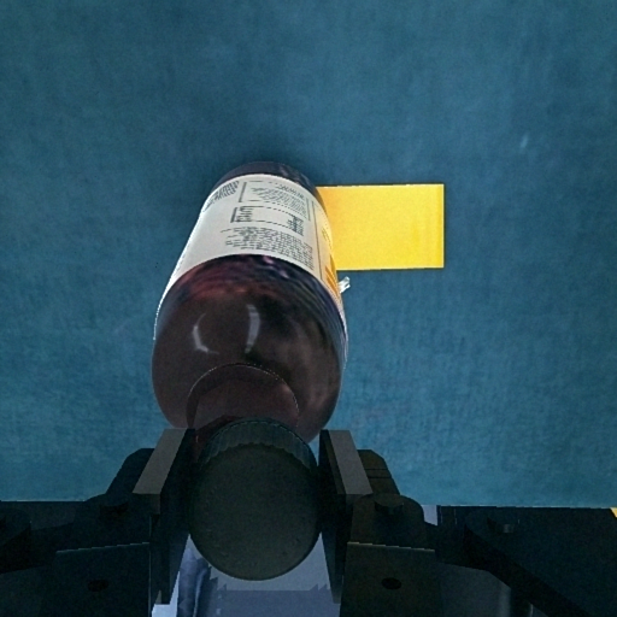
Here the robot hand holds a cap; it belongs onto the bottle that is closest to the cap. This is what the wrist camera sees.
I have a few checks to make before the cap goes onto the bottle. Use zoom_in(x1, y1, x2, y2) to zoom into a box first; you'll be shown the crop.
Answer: zoom_in(150, 367, 400, 617)
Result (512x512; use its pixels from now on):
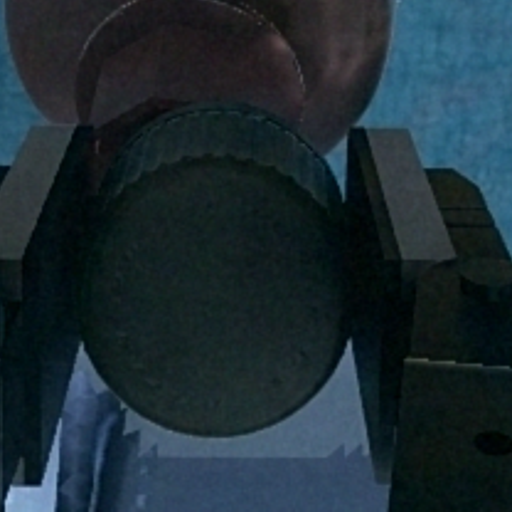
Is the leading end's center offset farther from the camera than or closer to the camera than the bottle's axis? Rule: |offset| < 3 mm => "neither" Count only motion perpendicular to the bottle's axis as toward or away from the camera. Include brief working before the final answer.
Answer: Leading end at (220, 230), bottle at (177, 184)
Gap along the axis ≈ 5.4 mm
Pushed straight on, it lands at (222, 201)
Its miss has a component of 13.1 px farther from the camera
Scale that way ≈ 6.83 px/mm
Offset = 13.1 / 6.83 = 1.9 mm
Answer: neither
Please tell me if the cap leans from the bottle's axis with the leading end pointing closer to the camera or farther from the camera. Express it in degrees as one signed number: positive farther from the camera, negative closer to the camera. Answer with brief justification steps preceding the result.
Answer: If it were straight, the cap would be seen about 40° from end-on
It's seen about 21° from end-on
Its back end leans 40 - 21 = 19° closer to the camera, so its leading end points farther from the camera
Answer: 19
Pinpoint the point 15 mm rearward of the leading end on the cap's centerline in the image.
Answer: (216, 284)
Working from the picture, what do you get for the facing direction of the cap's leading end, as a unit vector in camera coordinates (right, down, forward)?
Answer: [-0.05, -0.11, 0.99]
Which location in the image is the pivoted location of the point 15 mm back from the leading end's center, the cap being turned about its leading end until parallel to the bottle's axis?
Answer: (214, 324)
